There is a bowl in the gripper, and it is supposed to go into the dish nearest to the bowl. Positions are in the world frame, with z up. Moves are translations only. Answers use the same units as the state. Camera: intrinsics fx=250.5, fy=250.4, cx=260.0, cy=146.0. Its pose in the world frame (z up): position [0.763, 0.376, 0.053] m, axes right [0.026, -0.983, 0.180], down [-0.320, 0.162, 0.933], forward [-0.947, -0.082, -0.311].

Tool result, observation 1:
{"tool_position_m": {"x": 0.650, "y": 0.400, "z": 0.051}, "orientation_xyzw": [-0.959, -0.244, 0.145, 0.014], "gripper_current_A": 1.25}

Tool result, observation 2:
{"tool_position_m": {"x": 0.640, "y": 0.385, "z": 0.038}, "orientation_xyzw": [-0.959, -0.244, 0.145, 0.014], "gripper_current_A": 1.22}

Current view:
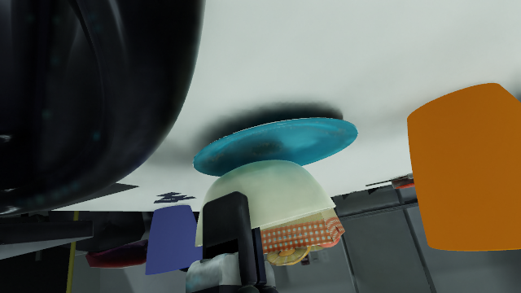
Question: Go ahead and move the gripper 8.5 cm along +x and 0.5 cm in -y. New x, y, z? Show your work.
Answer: Now at {"x": 0.640, "y": 0.385, "z": 0.038}
Move by {"x": 0.085, "y": -0.005, "z": 0.000}
x: 0.640 + 0.085 = 0.725
y: 0.385 - 0.005 = 0.380
z: 0.038 + 0.000 = 0.038
Answer: {"x": 0.725, "y": 0.380, "z": 0.038}
